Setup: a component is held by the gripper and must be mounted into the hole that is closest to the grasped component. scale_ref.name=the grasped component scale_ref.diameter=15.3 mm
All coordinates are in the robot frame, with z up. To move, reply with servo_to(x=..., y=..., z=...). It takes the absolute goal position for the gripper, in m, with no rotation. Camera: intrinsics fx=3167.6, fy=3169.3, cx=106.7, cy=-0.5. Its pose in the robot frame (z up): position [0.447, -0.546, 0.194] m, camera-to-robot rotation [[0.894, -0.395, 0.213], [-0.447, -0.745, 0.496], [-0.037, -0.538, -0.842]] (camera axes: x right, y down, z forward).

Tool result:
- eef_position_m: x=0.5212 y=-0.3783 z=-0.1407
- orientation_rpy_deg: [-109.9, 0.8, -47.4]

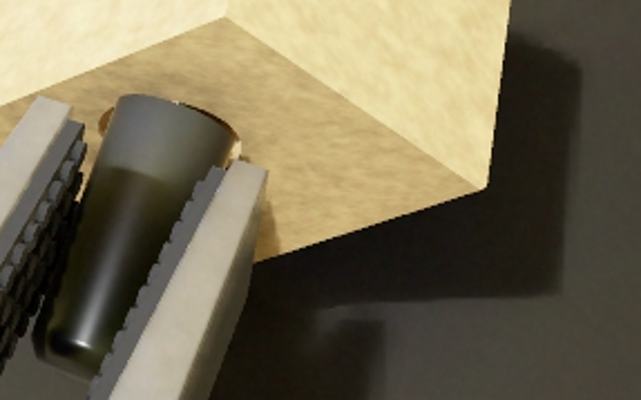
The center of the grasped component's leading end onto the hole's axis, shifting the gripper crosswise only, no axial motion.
servo_to(x=0.5202, y=-0.3776, z=-0.1482)
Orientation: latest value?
[-109.9, 0.8, -47.4]
